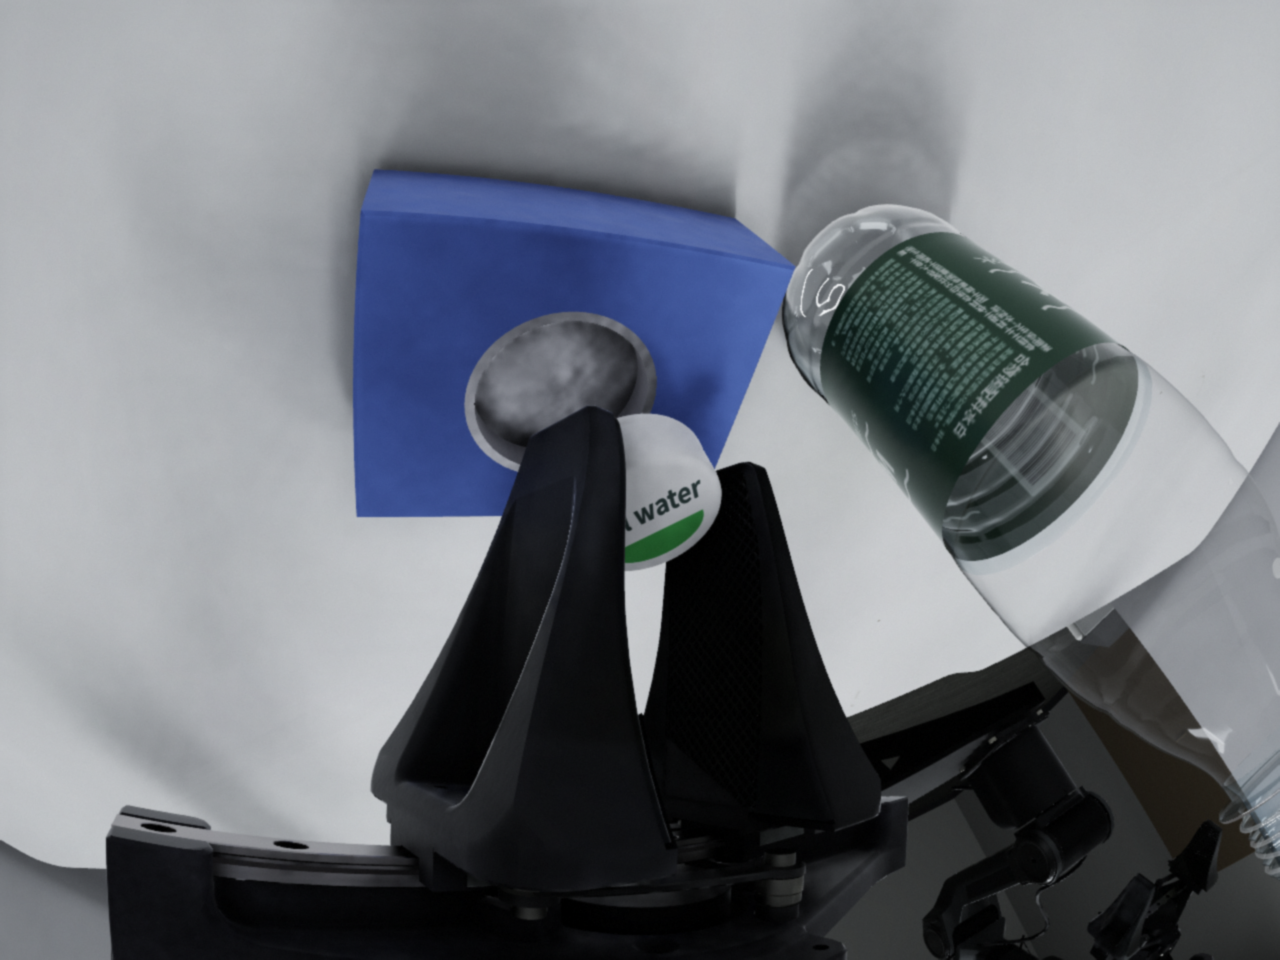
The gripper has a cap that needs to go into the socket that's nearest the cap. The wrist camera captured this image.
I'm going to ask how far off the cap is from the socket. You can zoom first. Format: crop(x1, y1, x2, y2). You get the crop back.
crop(420, 200, 850, 630)
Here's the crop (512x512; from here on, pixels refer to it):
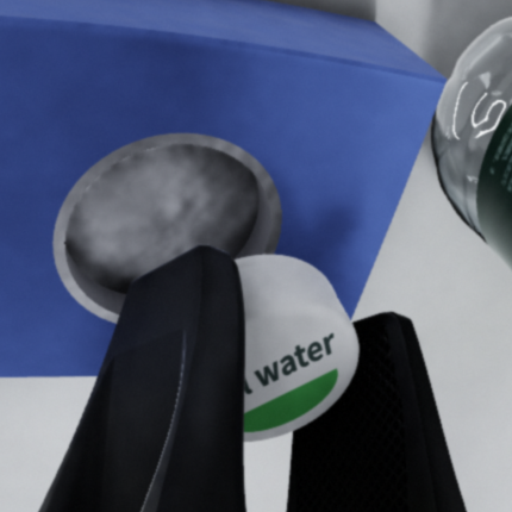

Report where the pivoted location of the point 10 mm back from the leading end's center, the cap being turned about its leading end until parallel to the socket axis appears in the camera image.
(267, 370)

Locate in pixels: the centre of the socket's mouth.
(170, 238)

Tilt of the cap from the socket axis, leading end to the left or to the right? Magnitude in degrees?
0°

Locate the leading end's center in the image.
(249, 330)

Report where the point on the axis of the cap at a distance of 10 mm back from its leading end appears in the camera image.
(267, 370)

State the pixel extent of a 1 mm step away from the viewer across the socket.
4.6

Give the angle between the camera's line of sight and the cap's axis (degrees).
45°

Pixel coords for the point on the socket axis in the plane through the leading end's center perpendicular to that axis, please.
(191, 297)

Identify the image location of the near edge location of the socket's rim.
(134, 153)

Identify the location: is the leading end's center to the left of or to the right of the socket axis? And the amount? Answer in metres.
right, 0.0068 m

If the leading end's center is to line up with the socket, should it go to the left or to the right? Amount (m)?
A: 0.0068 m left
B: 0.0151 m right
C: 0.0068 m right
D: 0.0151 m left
A

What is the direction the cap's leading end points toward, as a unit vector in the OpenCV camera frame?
[-0.29, -0.65, 0.70]

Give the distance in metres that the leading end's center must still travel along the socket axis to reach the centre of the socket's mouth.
0.0167 m

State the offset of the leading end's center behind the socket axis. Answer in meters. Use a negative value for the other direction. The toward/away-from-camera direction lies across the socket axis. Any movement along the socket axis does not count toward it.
0.0117

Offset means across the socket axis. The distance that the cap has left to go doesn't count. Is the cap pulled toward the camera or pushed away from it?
pushed
